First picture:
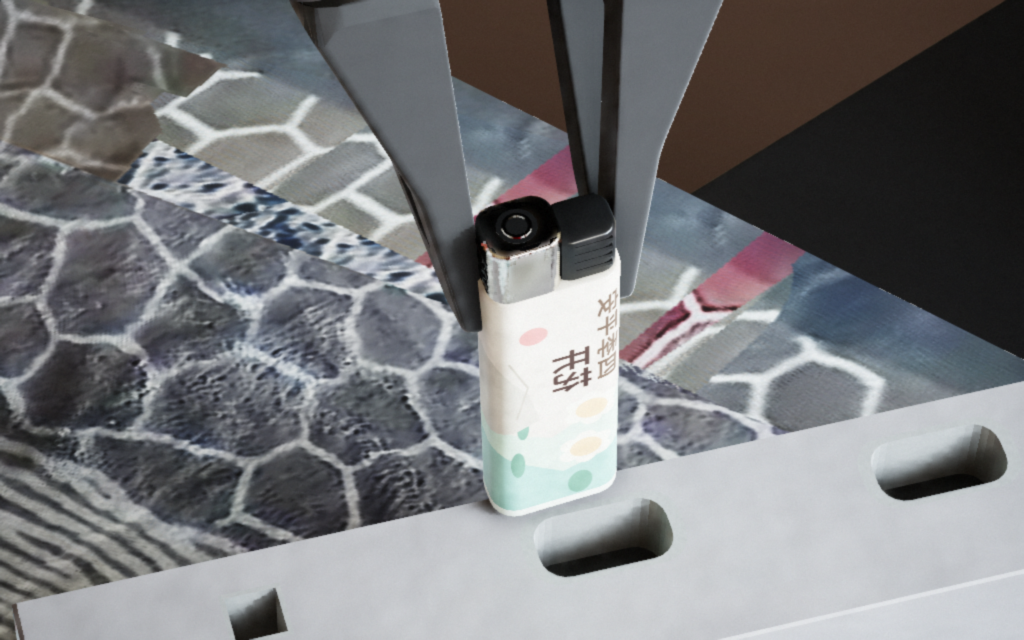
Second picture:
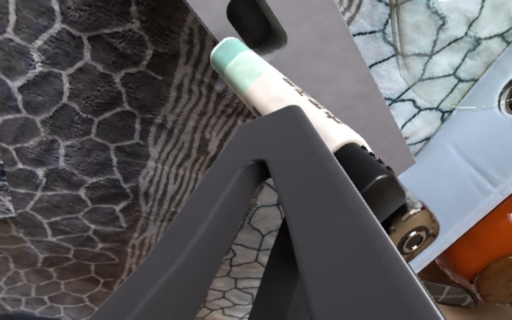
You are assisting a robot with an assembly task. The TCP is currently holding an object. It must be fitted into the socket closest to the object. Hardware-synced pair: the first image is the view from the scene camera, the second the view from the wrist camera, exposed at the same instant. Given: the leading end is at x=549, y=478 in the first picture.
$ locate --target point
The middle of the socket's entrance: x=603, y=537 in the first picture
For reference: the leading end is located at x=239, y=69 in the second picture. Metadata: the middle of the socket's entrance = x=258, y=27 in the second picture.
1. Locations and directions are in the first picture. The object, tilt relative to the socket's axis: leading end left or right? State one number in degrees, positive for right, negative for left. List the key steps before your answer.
Leading end at x=549, y=478
50 mm back along its center line: x=548, y=323
If it were straight, that would be at x=559, y=309
The difference has a component of 10.1 px left
At about 6.0 px/mm, that's 10.1 / 6.0 = 1.7 mm
Its rear end leans asin(1.7 / 50) = 2° that way, so its leading end points right
Answer: 2
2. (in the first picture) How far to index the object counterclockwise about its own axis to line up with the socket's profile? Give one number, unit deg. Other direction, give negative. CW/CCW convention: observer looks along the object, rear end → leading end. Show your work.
Across its leading end, its midline runs from x=487, y=497 to x=611, y=460
Matched to the socket, that would run from x=486, y=494 to x=612, y=462
So it's rolled about 3° counterclockwise
Answer: -3
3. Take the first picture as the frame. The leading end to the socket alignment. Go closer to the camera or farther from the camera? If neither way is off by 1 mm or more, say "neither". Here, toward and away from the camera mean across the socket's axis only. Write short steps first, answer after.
The first picture: leading end at x=549, y=478, socket at x=603, y=537
The second picture: leading end at x=239, y=69, socket at x=258, y=27
Let g be the gap along the axis, d the offset away from the first picture's camera, and s the offset to the right in the first picture
s ≈ -10.2 mm
In the first picture it looks 9.6 mm out along the axis: 0.55 g + 0.83 d + 0.01 s = 9.6
In the second picture it looks 2.2 mm out along the axis: 0.38 g - 0.57 d - 0.73 s = 2.2
Solving: g = 1.9 mm, d = 10.5 mm
Answer: closer
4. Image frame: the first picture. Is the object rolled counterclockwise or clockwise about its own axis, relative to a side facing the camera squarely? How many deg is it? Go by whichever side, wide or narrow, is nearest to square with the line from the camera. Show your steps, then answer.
Across its leading end, its midline runs from x=487, y=497 to x=611, y=460
Square to the camera, that would run from x=484, y=479 to x=615, y=478
So it's rolled about 18° counterclockwise
Answer: counterclockwise, 18 degrees
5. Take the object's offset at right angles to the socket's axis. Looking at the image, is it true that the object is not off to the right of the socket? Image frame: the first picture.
Yes
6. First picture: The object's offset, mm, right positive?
-10.2 mm
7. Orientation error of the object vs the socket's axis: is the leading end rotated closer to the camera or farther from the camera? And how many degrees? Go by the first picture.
farther, 3 degrees
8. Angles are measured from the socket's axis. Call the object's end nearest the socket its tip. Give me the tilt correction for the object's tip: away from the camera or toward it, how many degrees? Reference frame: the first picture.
Toward the camera, 3°
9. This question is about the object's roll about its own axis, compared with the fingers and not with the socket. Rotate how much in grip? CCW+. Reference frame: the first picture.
-3°
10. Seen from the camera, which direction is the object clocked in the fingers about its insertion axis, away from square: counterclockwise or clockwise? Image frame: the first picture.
counterclockwise
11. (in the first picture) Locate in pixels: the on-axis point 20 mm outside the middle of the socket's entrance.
x=608, y=473
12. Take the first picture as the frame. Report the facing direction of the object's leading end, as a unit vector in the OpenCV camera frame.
[0.01, 0.55, 0.83]
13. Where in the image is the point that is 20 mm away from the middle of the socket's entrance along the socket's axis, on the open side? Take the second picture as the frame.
x=280, y=43
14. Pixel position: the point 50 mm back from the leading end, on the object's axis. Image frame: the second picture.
x=312, y=140
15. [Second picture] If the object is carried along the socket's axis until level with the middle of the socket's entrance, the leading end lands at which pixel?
x=237, y=67
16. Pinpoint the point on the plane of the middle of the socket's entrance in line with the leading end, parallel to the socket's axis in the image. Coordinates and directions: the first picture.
x=549, y=484
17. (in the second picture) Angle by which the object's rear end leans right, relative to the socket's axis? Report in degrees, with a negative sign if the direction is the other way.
4
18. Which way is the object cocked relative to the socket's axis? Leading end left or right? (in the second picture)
left
